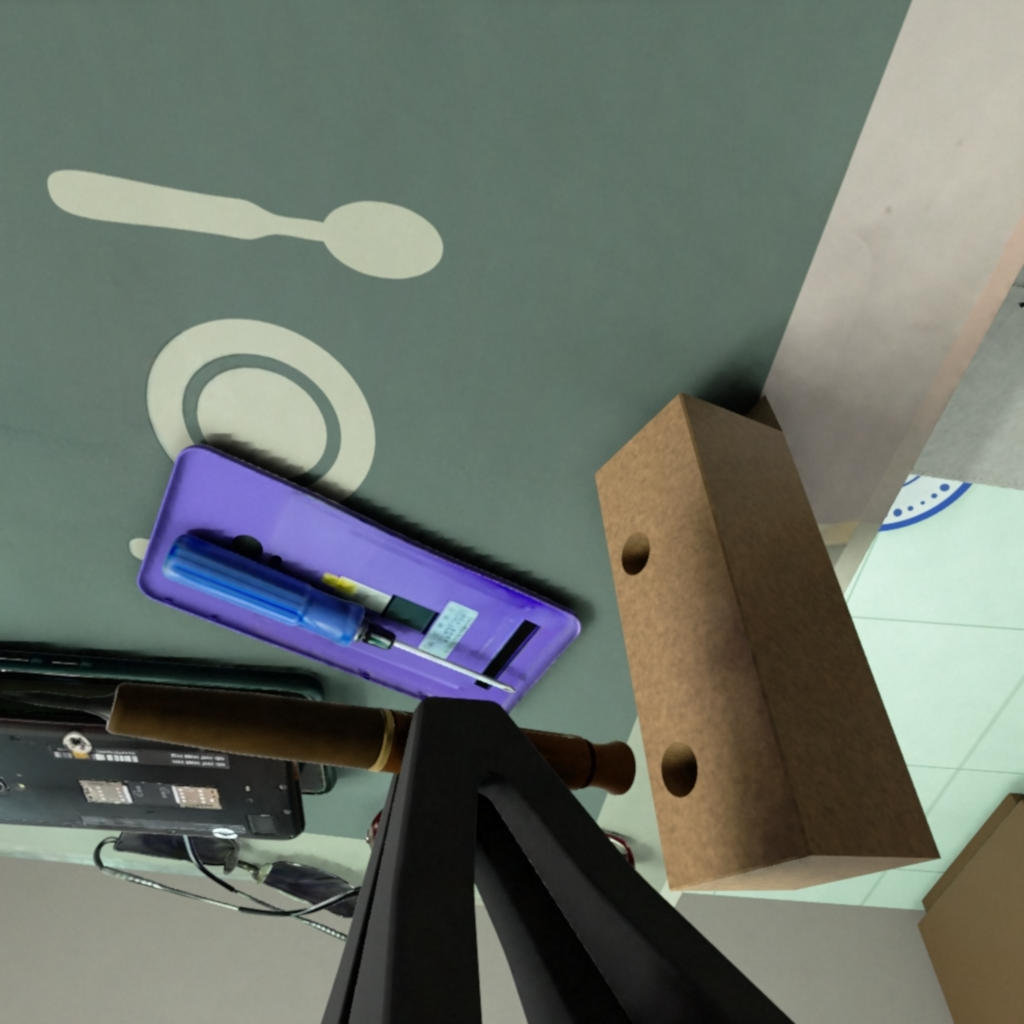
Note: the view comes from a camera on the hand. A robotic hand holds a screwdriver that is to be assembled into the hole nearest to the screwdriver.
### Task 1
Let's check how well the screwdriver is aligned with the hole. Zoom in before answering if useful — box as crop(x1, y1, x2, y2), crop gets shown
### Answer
crop(490, 580, 880, 970)
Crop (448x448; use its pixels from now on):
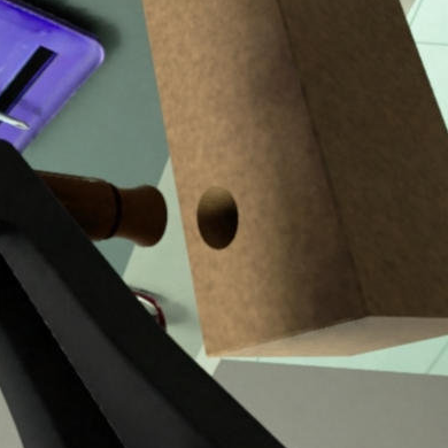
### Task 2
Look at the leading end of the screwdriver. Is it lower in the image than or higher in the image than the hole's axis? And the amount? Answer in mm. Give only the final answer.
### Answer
lower, 0.8 mm
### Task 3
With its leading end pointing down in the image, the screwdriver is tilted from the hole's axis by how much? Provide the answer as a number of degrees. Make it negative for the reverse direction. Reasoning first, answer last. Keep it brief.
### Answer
Leading end at [150, 216]
10 mm back along its center line: [100, 210]
If it were straight, that would be at [99, 211]
The difference has a component of 1.7 px up in the image
At about 6.8 px/mm, that's 1.7 / 6.8 = 0.2 mm
Its back end leans asin(0.2 / 10) = 1° that way, so its leading end points down in the image
Final answer: +1
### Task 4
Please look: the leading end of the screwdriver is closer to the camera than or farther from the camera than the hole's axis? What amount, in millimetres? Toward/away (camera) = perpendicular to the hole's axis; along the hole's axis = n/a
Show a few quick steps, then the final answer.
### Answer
Leading end at [150, 216], hole at [217, 217]
Gap along the axis ≈ 22.5 mm
Pushed straight in, it lands at [254, 225]
Its miss has a component of 37.7 px closer to the camera
Scale that way ≈ 4.01 px/mm
Offset = 37.7 / 4.01 = 9.4 mm
Final answer: closer, 9.4 mm
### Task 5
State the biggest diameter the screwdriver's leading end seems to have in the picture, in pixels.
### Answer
63 px
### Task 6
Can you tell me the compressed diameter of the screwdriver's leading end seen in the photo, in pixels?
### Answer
38 px
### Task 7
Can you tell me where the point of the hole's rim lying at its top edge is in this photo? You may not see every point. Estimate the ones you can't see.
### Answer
[217, 185]
